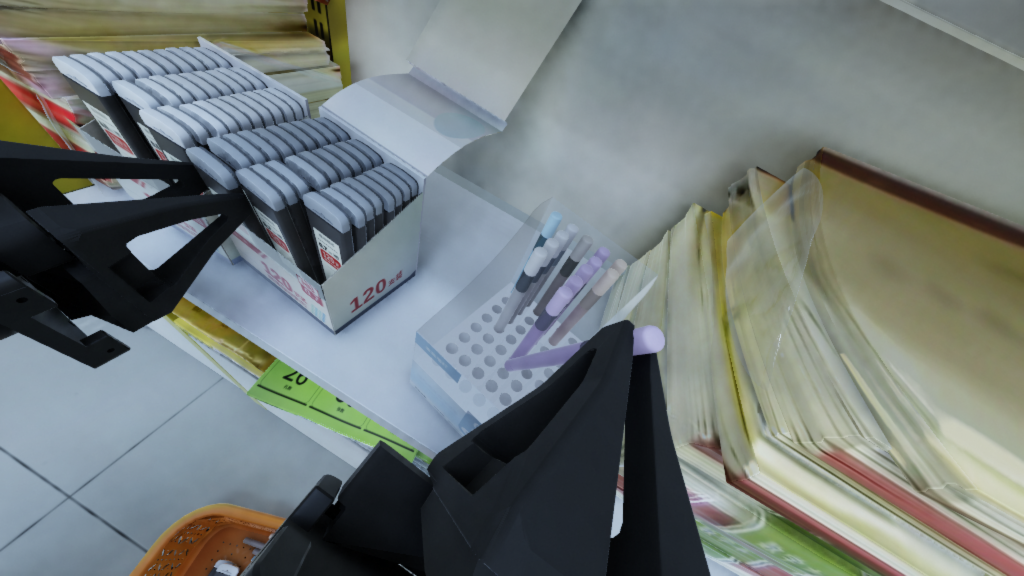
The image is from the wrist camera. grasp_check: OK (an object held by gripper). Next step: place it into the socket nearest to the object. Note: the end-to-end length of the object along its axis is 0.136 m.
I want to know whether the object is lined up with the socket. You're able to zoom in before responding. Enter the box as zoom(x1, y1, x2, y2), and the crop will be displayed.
zoom(460, 310, 560, 410)
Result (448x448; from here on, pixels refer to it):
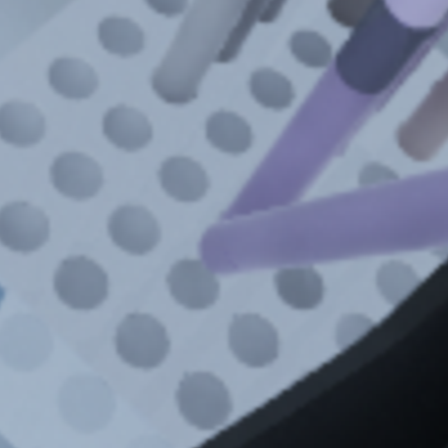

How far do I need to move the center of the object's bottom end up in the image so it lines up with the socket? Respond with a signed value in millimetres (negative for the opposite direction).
+0.3

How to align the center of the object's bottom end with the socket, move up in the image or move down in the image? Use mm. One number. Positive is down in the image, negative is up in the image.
-0.3

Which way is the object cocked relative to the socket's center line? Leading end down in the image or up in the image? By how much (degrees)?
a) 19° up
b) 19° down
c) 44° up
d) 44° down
a

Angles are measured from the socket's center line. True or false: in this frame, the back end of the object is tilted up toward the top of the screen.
False

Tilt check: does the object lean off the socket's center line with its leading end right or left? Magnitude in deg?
Left, 4°

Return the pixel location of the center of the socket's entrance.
[194, 282]

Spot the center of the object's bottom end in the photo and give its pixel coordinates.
[220, 249]

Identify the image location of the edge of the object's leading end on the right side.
[245, 252]

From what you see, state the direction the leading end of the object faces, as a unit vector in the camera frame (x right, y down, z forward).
[-0.35, 0.30, 0.89]

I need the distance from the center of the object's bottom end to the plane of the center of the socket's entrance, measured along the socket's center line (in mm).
14.8 mm

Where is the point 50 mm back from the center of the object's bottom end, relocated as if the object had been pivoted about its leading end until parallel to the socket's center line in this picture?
[332, 98]

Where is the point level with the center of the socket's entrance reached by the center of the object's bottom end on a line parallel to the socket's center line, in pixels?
[194, 284]

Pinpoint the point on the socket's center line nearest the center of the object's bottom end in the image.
[220, 247]
